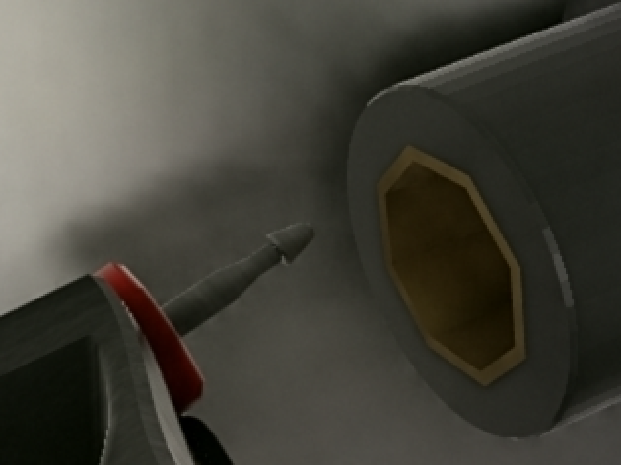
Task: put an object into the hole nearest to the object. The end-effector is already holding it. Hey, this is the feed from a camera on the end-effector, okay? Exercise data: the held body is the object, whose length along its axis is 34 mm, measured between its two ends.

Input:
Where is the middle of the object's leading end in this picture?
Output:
(310, 228)

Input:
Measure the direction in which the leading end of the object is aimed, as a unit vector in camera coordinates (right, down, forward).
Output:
[0.83, -0.56, 0.07]

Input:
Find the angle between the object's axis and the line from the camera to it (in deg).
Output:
76°

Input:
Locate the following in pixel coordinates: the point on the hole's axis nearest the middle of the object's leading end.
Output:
(395, 287)

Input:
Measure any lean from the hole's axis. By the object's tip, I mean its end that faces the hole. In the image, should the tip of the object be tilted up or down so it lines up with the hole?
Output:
down

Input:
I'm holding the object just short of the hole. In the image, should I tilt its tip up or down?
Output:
Down

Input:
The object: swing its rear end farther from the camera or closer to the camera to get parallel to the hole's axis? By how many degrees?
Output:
closer, 10°

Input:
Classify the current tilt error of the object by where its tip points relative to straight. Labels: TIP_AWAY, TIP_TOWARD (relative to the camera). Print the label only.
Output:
TIP_TOWARD

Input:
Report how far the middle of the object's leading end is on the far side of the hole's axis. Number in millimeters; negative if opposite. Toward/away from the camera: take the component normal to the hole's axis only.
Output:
14

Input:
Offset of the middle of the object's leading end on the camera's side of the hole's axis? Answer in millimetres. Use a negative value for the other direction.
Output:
-14
